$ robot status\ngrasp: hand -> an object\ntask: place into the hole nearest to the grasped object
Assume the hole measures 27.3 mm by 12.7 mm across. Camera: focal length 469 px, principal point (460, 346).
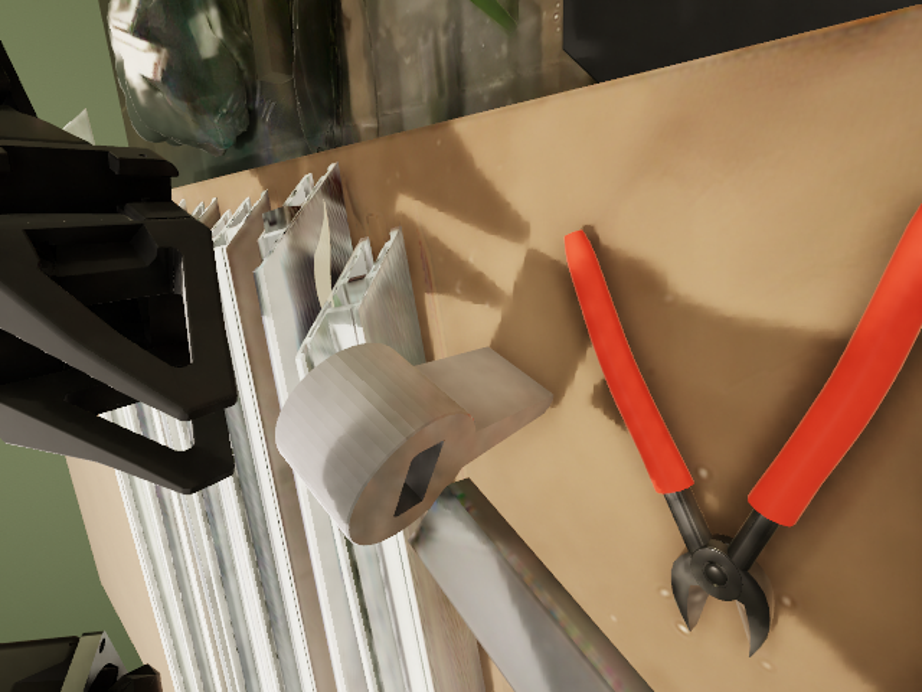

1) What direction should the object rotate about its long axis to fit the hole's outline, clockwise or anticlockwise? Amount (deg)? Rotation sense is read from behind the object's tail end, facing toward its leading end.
anticlockwise, 14°

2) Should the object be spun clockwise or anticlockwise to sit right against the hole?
anticlockwise

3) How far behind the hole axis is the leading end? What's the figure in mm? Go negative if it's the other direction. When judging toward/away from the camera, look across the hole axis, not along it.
1.0

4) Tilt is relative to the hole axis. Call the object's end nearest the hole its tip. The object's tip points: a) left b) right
b

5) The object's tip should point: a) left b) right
a

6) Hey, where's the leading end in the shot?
(436, 509)

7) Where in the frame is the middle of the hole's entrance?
(418, 480)

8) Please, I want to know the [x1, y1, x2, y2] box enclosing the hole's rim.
[392, 439, 444, 519]

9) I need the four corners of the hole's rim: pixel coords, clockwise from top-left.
(412, 456), (444, 439), (422, 501), (392, 519)

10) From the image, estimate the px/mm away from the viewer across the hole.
1.3

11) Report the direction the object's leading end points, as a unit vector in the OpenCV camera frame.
[-0.63, -0.59, 0.50]

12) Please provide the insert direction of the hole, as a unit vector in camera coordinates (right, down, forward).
[-0.69, -0.53, 0.49]

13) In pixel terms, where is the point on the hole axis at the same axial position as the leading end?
(440, 503)

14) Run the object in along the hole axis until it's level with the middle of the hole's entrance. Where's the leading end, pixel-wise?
(414, 486)
